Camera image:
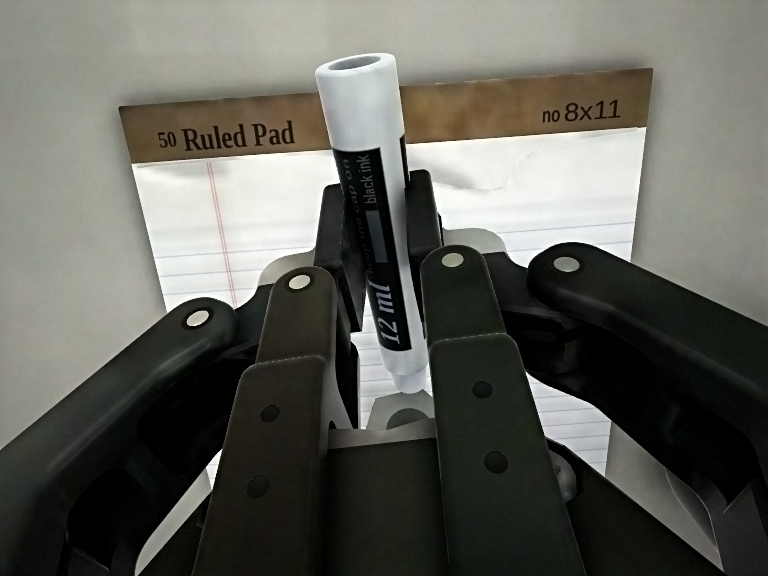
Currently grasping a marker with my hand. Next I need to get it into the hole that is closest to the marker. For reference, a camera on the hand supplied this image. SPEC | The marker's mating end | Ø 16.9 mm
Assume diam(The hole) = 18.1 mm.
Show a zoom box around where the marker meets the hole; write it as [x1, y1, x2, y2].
[270, 240, 550, 520]
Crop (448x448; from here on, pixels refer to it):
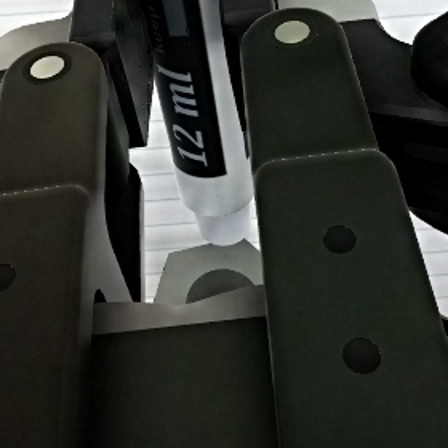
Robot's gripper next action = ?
Swing the marker's rear end 8 degrees to the right and 11 degrees nearer to the camera, pivoting on its leading end. Move the marker 0.010 m nearer to the camera. Then push it straight in.
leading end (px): [224, 224]
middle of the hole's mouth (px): [223, 304]
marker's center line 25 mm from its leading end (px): [210, 143]
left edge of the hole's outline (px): [185, 302]
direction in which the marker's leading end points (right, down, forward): [0.15, 0.78, 0.61]
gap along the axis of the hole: 0.021 m
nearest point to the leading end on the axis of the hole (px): [224, 265]
